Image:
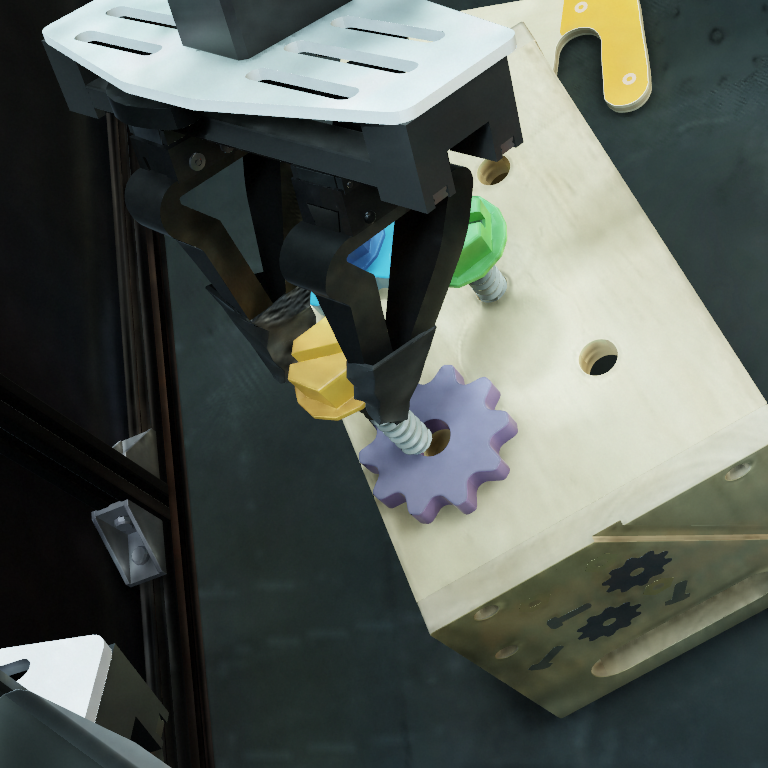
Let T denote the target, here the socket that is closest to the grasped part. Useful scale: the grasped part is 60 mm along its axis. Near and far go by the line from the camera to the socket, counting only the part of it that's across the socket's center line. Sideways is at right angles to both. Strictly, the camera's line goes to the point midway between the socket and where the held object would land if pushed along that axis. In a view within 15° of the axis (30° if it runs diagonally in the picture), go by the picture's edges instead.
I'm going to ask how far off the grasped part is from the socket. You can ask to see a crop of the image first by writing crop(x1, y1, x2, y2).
crop(360, 390, 470, 500)
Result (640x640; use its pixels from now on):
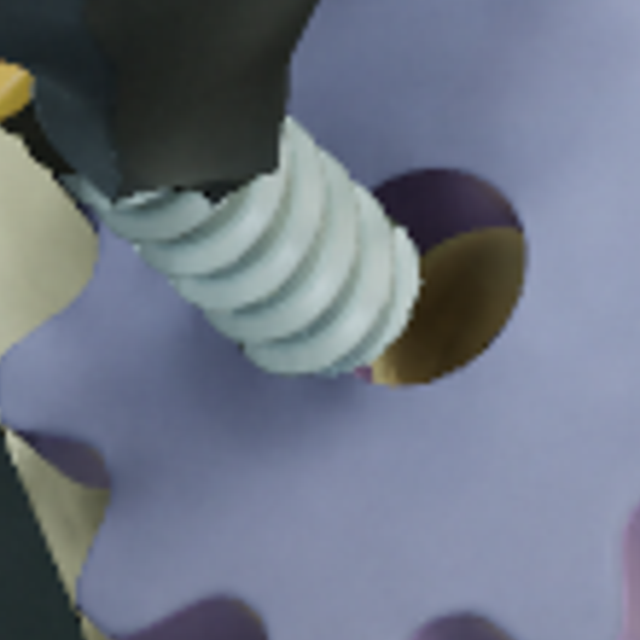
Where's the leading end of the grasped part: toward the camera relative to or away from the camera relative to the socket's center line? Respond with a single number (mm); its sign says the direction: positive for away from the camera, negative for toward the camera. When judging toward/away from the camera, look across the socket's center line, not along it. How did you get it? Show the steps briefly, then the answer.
Leading end at (337, 295), socket at (416, 276)
Gap along the axis ≈ 2.0 mm
Pushed straight in, it lands at (351, 309)
Its miss has a component of 24.4 px away from the camera
Scale that way ≈ 14.62 px/mm
Offset = 24.4 / 14.62 = 1.7 mm
Final answer: +1.7
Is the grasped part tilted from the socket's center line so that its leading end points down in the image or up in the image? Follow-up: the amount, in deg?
0 deg
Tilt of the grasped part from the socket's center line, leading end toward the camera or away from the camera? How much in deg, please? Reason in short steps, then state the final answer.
Leading end at (337, 295)
10 mm back along its center line: (252, 213)
If it were straight, that would be at (263, 225)
The difference has a component of 17.4 px away from the camera
At about 14.71 px/mm, that's 17.4 / 14.71 = 1.2 mm
Its back end leans asin(1.2 / 10) = 7° that way, so its leading end points toward the camera
Final answer: Toward, 7 deg
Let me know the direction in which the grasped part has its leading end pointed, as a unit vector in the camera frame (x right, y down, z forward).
[0.49, 0.49, 0.72]
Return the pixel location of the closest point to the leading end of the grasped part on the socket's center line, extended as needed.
(402, 262)
